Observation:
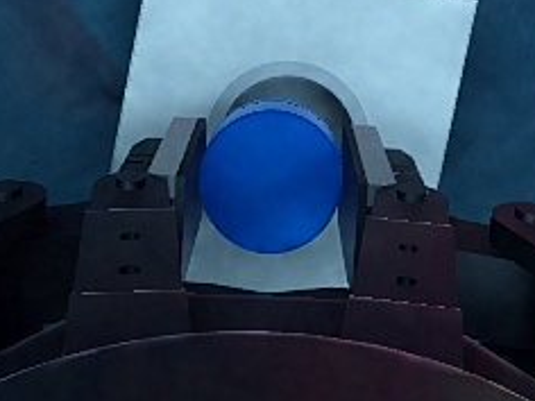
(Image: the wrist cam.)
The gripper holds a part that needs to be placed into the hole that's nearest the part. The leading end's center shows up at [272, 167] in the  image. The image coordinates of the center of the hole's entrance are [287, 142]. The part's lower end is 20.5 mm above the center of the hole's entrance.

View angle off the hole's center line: 14°
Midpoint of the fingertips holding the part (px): [272, 176]

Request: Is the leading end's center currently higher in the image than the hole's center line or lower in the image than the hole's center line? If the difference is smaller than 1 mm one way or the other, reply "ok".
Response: ok
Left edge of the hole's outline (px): [219, 143]

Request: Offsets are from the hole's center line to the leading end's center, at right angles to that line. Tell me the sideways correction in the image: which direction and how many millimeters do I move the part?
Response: Right, 3.1 mm
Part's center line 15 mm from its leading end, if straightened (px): [270, 187]
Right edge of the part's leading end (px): [341, 166]
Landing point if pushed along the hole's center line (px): [275, 143]

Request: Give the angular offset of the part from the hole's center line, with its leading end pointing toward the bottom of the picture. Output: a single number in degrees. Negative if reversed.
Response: 5

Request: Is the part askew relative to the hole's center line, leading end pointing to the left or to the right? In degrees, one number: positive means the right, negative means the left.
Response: -1
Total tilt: 5°
